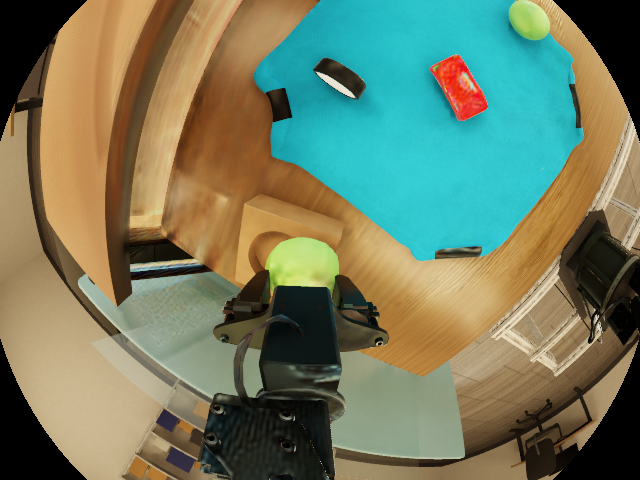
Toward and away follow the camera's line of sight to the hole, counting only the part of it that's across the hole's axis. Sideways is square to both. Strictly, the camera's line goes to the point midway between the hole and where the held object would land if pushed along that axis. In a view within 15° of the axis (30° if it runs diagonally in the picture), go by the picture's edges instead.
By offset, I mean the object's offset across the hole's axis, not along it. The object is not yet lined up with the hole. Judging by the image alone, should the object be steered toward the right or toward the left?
Toward the left
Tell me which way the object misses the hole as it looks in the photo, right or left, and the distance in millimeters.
Right, 22.0 millimeters
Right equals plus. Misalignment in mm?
22.0 mm
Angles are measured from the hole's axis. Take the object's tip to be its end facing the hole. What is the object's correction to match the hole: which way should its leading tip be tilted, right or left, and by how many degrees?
Right, 13 degrees
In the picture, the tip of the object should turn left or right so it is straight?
right
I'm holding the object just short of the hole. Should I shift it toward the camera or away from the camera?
I should shift it away from the camera.
